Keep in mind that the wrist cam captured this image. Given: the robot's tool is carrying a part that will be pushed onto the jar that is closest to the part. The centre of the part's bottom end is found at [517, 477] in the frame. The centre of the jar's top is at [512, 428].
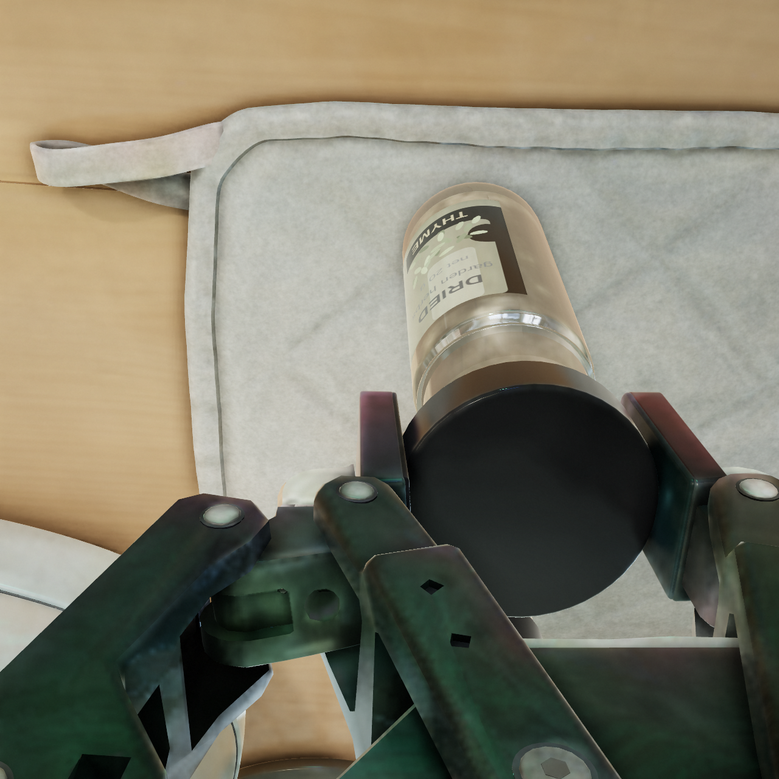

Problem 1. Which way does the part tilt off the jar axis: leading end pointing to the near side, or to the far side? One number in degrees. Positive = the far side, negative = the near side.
11
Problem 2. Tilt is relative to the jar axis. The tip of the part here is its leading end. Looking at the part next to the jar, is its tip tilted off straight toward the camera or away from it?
Its tip is tilted off away from the camera.
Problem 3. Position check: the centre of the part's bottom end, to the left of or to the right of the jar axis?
Left
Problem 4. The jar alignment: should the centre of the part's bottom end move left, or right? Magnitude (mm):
Right, 1.0 mm
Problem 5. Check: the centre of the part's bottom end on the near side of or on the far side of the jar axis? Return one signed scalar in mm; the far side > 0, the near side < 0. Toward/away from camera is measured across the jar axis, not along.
-11.1
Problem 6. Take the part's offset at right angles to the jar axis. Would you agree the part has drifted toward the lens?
Yes
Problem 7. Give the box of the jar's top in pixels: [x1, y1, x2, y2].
[425, 355, 599, 495]
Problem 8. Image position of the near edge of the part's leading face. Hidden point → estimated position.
[491, 364]
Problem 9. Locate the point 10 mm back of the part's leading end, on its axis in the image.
[527, 505]
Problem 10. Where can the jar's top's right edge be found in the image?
[599, 410]
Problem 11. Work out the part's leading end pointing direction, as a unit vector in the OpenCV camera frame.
[-0.03, -0.37, 0.93]
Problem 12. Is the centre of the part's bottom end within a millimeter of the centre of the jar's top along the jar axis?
No
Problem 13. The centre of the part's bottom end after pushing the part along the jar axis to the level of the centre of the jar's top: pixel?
[498, 386]
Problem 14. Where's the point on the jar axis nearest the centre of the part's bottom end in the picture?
[533, 522]
